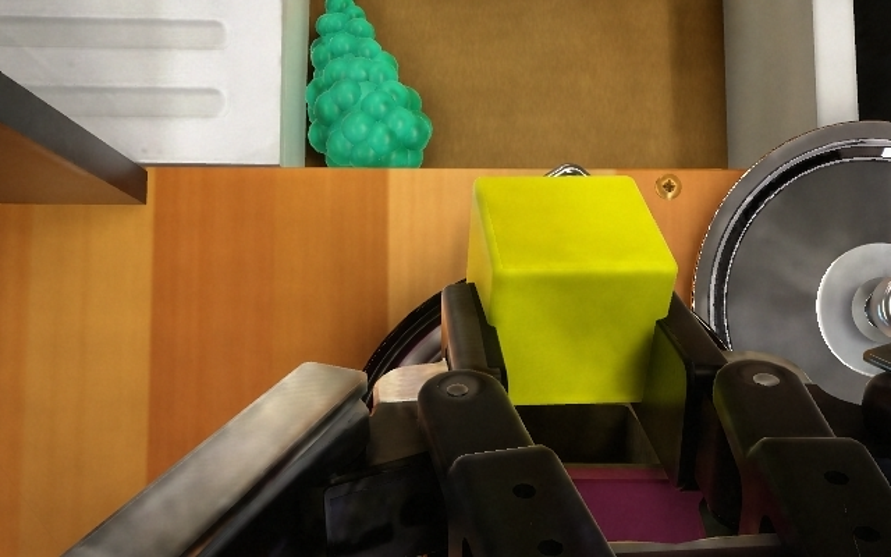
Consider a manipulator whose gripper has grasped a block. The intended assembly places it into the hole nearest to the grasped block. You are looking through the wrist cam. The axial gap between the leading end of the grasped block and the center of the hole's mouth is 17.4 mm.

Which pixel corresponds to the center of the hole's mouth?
[563, 430]
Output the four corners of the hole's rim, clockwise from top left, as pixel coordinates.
[476, 403], [626, 404], [667, 463], [488, 462]
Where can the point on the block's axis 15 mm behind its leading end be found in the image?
[560, 286]
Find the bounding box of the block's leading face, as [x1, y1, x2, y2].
[463, 302, 649, 410]
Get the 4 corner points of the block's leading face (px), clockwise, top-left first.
[463, 305], [609, 302], [649, 405], [481, 410]
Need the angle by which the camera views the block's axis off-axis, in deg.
51
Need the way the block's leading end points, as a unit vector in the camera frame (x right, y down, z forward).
[-0.05, 0.81, 0.58]
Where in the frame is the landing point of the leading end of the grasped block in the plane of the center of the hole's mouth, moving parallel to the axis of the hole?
[546, 442]
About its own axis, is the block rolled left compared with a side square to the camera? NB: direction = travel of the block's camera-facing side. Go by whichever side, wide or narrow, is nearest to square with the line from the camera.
no
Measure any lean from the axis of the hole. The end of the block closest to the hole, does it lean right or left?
It leans left.
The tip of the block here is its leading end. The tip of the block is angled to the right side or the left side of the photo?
It is angled to the left side.
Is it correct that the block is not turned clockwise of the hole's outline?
Yes
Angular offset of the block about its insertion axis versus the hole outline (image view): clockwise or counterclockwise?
counterclockwise
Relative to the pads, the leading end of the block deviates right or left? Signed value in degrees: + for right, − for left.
-2
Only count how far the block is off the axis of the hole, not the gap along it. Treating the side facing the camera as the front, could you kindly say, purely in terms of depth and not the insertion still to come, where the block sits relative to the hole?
In front of it
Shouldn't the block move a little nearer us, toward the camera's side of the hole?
No
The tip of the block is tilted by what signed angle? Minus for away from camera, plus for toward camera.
-24°
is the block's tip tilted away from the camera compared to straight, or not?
yes
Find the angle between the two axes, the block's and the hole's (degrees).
24
